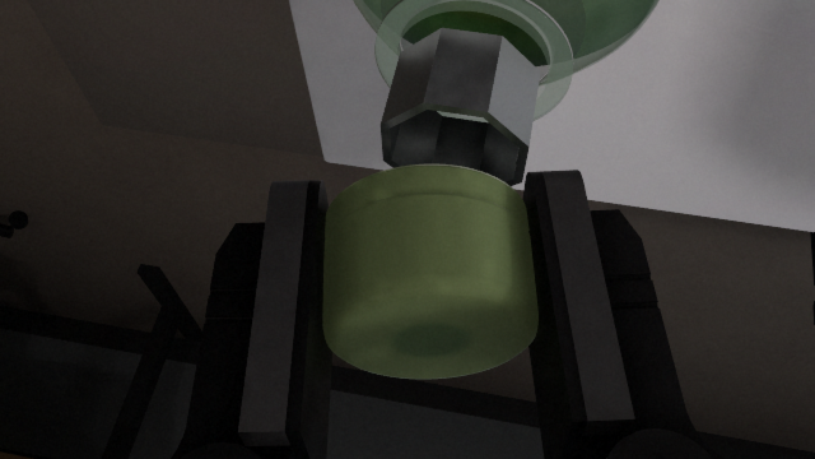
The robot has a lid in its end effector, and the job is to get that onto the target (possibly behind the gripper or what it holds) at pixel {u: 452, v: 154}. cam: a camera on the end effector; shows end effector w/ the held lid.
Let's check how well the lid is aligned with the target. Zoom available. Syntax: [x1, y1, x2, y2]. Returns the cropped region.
[190, 0, 610, 420]
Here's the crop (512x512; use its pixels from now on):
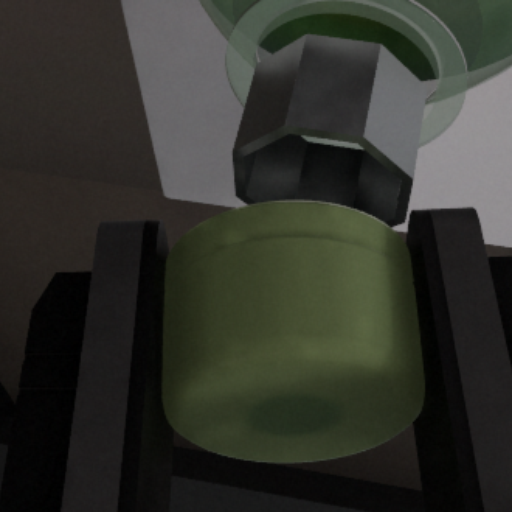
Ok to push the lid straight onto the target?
Not yet. Tilt the lid's back end 13° left and 4° to the far side, pivoting on its leading end. Move the lid 1.6 mm right. Then guide it straight on.
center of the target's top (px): (320, 188)
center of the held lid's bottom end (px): (287, 276)
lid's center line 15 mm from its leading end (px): (293, 390)
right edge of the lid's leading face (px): (408, 279)
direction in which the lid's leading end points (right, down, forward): [-0.03, -0.84, 0.55]
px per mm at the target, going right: 8.0
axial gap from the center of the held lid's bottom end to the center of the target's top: 13.4 mm
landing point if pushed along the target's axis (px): (307, 185)
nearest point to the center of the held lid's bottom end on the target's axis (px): (301, 279)
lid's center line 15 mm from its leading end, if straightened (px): (262, 391)
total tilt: 13°
